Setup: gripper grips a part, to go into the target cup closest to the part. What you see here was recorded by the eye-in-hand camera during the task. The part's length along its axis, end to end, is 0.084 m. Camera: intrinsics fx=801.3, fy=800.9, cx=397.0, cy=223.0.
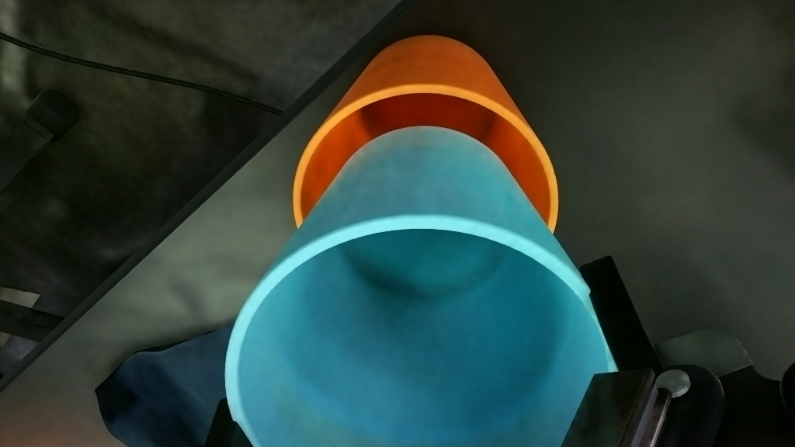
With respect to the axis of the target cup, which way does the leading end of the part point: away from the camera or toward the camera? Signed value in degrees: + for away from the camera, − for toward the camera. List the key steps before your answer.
If it were straight, the part would be seen about 30° from end-on
It's seen about 25° from end-on
Its tail end leans 30 - 25 = 5° toward the camera, so its leading end points away from the camera
Final answer: 5
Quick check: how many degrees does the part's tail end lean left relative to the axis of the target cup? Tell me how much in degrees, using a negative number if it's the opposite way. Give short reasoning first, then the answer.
Leading end at (424, 214)
50 mm back along its center line: (422, 305)
If it were straight, that would be at (420, 319)
The difference has a component of 2.0 px right
At about 4.22 px/mm, that's 2.0 / 4.22 = 0.5 mm
Its tail end leans asin(0.5 / 50) = 1° that way, so its leading end points left
Final answer: -1
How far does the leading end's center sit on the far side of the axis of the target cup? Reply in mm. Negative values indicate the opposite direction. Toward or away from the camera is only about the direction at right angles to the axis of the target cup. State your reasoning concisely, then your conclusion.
Leading end at (424, 214), target cup at (424, 210)
Gap along the axis ≈ 4.4 mm
Pushed straight in, it lands at (424, 207)
Its miss has a component of 2.9 px toward the camera
Scale that way ≈ 2.93 px/mm
Offset = 2.9 / 2.93 = 1.0 mm
Final answer: -1.0
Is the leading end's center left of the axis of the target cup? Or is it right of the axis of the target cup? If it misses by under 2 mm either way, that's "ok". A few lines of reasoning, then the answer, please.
Leading end at (424, 214), target cup at (424, 210)
Gap along the axis ≈ 4.4 mm
Pushed straight in, it lands at (424, 207)
Its miss has a component of 0.3 px left
Scale that way ≈ 3.37 px/mm
Offset = 0.3 / 3.37 = 0.1 mm
Final answer: ok
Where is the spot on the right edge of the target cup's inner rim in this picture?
(550, 214)
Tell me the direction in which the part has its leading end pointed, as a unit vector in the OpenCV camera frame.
[0.04, -0.44, 0.90]
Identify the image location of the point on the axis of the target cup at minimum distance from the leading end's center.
(424, 217)
